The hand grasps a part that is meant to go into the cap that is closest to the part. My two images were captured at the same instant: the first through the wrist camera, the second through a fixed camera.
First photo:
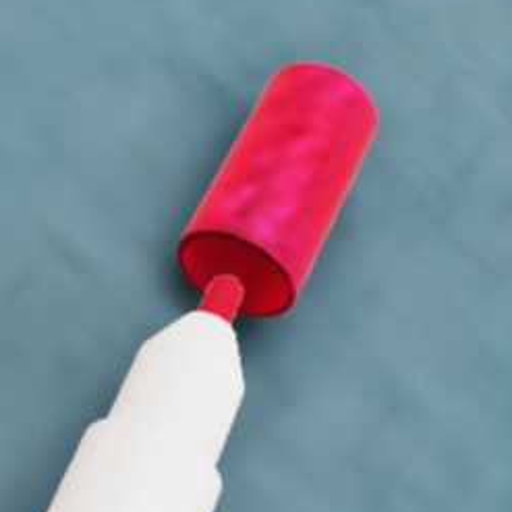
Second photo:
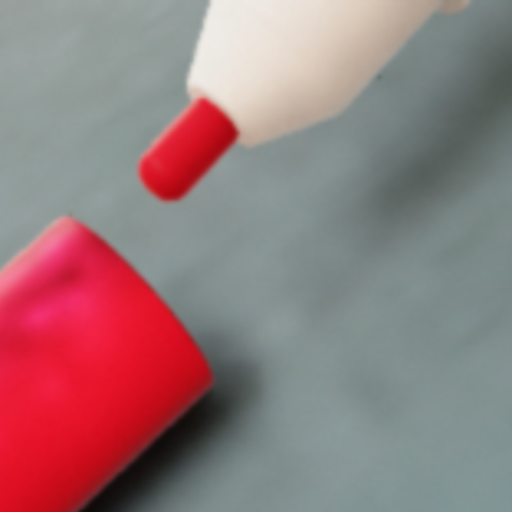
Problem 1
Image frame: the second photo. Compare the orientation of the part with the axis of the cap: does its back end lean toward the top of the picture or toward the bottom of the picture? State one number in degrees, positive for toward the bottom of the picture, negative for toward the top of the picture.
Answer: -5

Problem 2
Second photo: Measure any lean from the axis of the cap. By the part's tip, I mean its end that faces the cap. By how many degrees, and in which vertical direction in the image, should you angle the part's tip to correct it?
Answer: 5° up

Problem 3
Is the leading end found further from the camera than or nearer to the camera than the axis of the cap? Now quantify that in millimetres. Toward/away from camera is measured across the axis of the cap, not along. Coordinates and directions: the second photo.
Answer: nearer, 4.1 mm

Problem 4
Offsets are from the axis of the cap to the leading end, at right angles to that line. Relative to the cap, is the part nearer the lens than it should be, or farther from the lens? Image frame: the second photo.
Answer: Nearer

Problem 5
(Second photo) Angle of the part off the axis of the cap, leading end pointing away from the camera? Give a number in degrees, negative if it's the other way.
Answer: -1

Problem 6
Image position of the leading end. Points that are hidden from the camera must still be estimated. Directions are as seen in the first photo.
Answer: (230,280)

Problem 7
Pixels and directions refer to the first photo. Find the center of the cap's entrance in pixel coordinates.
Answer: (234,276)

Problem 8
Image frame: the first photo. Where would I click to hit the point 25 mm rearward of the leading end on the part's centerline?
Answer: (149,469)

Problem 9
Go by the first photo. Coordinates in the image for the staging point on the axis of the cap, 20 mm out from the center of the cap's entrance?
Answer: (163,413)

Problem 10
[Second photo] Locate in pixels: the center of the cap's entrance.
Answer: (138,300)

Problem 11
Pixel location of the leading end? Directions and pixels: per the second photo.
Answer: (150,190)

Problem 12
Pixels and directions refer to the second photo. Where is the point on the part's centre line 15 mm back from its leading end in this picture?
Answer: (296,31)

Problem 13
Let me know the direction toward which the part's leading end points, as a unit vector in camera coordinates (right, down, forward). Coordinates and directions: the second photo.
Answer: [-0.66, 0.74, -0.10]

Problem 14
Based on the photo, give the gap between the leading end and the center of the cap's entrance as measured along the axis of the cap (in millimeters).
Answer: 5.0 mm

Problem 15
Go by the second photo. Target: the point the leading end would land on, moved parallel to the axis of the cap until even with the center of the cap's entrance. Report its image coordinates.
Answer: (97,239)

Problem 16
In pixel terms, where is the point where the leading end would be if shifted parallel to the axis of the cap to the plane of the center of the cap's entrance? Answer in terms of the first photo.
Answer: (246,248)

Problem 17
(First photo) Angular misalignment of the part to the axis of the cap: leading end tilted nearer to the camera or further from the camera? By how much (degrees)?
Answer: further, 4°

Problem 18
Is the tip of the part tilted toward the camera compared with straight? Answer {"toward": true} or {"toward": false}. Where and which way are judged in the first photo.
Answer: {"toward": false}
